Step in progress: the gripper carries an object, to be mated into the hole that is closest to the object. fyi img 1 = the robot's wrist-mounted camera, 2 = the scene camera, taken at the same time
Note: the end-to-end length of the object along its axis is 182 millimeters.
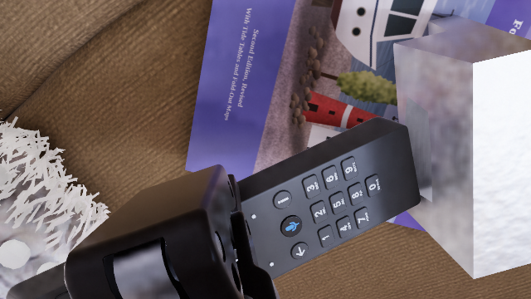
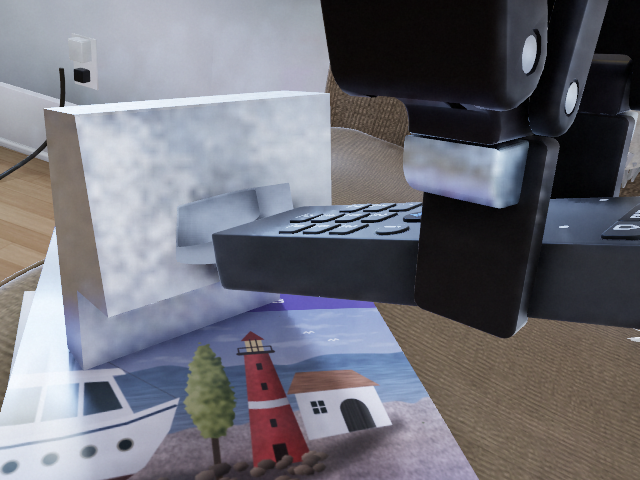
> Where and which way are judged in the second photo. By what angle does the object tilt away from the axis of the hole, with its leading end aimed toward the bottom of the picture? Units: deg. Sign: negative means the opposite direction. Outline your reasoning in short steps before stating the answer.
Leading end at [263, 249]
50 mm back along its center line: [377, 253]
If it were straight, that would be at [366, 292]
The difference has a component of 40.0 px toward the top of the picture
At about 3.51 px/mm, that's 40.0 / 3.51 = 11.4 mm
Its tail end leans asin(11.4 / 50) = 13° that way, so its leading end points toward the bottom of the picture
=> 13
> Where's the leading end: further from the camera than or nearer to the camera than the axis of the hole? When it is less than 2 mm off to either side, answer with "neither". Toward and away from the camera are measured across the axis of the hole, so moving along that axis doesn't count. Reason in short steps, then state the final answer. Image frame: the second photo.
The second photo: leading end at [263, 249], hole at [239, 225]
The first photo: leading end at [401, 157], hole at [417, 150]
Let g be the gap along the axis, d the offset away from the second photo's camera, and s the offset downward in the second photo
s ≈ 4.8 mm
In the second photo it looks 10.6 mm out along the axis: 0.59 g + 0.81 d - 0.02 s = 10.6
In the first photo it looks 8.0 mm out along the axis: 0.91 g + 0.35 d + 0.21 s = 8.0
Solving: g = 3.6 mm, d = 10.6 mm
=> further
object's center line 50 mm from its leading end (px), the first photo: [314, 200]
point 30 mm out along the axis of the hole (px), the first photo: [356, 165]
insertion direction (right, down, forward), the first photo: [0.97, -0.23, 0.08]
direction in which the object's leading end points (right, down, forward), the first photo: [0.89, -0.40, 0.22]
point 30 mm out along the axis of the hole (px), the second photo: [295, 246]
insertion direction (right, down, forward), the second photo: [-0.66, -0.23, 0.71]
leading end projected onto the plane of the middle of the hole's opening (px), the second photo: [257, 246]
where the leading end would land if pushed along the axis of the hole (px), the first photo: [408, 155]
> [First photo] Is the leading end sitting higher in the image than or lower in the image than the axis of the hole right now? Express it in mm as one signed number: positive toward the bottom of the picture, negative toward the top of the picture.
1.4
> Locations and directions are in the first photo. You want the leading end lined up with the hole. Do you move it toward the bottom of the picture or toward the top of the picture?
up
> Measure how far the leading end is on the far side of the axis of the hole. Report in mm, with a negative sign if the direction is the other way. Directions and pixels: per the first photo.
11.6
